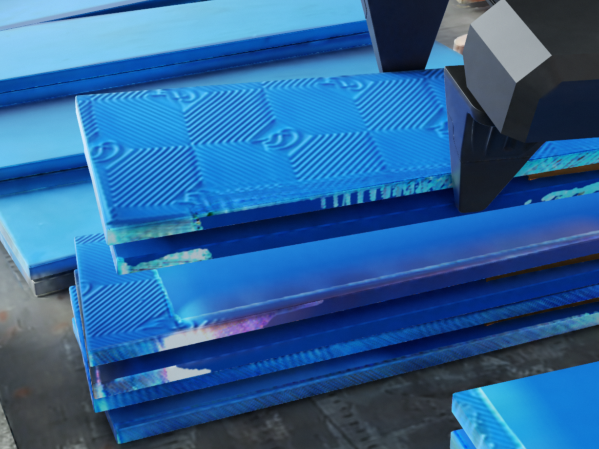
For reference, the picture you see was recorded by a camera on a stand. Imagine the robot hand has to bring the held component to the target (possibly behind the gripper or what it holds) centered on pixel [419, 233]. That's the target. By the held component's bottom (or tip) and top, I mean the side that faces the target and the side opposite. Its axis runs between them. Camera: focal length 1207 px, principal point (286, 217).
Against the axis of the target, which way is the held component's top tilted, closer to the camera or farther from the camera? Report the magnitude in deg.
7 degrees closer

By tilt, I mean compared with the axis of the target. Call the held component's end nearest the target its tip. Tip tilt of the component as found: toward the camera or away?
As found, the tip is tilted 7° away from the camera.

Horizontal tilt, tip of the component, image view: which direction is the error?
Left

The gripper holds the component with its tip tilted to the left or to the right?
The tip is tilted to the left.

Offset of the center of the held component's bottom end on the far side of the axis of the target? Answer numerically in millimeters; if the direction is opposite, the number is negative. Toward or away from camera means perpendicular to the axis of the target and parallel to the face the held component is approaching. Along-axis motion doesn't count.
-1
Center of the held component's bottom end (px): (455, 168)
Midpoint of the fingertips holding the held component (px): (428, 149)
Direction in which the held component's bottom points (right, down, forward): [-0.08, 0.78, 0.63]
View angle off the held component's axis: 55 degrees
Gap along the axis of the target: 32 mm
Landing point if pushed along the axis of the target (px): (451, 236)
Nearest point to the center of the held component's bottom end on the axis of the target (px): (423, 165)
